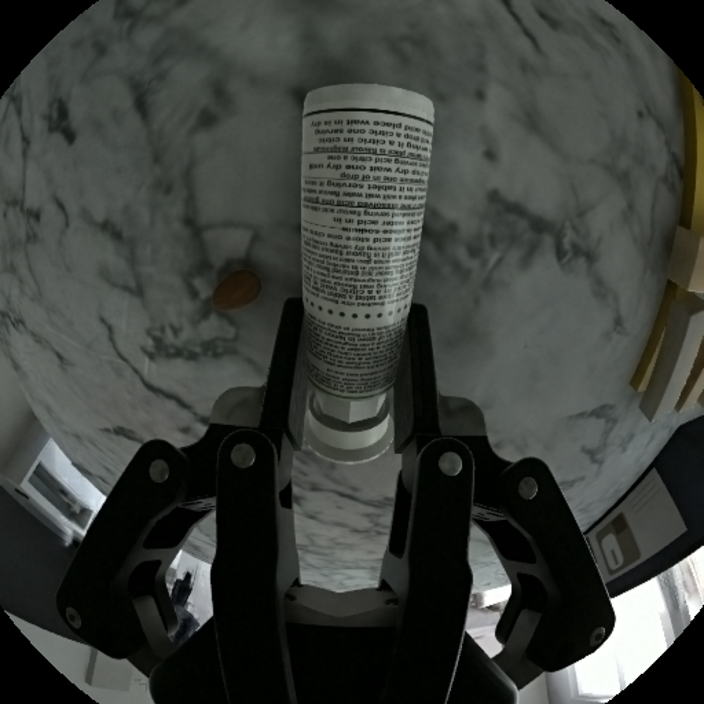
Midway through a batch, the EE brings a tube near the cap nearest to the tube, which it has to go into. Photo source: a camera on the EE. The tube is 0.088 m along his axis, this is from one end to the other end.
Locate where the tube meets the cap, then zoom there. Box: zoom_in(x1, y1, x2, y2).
zoom_in(120, 80, 550, 510)
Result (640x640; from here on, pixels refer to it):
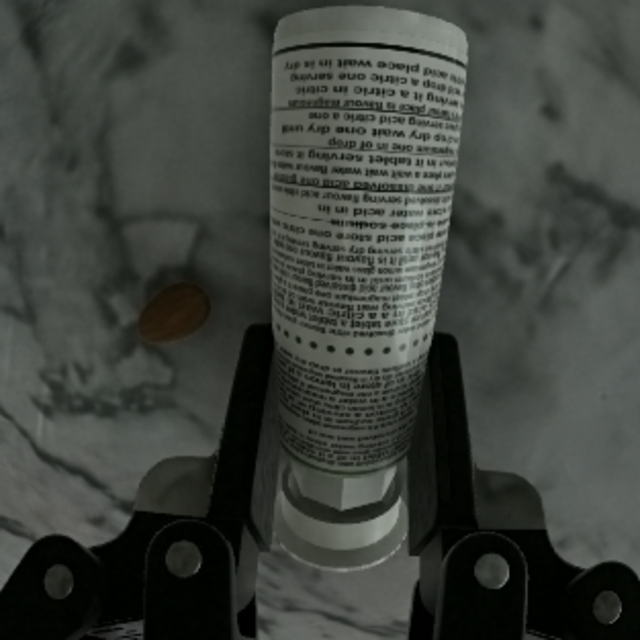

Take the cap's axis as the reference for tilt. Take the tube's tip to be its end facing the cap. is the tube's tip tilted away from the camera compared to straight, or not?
yes

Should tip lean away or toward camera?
toward

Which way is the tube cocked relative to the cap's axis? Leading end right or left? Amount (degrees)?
0°

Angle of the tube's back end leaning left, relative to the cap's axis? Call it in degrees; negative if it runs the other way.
0
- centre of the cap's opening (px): (341, 480)
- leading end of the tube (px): (343, 471)
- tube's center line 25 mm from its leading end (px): (349, 378)
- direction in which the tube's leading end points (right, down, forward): [-0.05, 0.81, 0.59]
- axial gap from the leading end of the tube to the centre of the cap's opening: 4.1 mm
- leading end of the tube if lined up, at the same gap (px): (342, 466)
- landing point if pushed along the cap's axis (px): (342, 484)
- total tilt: 4°
